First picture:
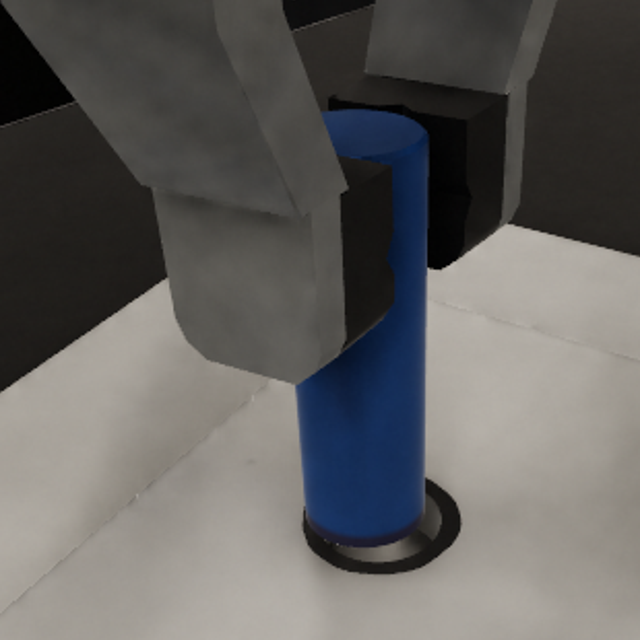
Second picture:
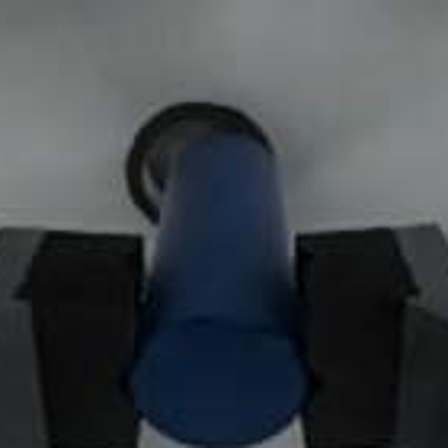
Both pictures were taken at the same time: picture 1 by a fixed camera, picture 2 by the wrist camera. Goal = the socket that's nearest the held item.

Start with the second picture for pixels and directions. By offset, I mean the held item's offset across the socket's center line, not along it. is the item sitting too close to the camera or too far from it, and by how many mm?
too far from the camera, 1 mm
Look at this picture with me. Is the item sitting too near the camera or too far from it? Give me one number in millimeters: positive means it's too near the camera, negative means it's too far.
-1 mm
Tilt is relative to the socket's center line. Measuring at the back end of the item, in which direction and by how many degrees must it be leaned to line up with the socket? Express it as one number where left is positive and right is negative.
-4°
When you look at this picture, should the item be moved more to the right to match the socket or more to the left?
left
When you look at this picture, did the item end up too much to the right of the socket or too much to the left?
right
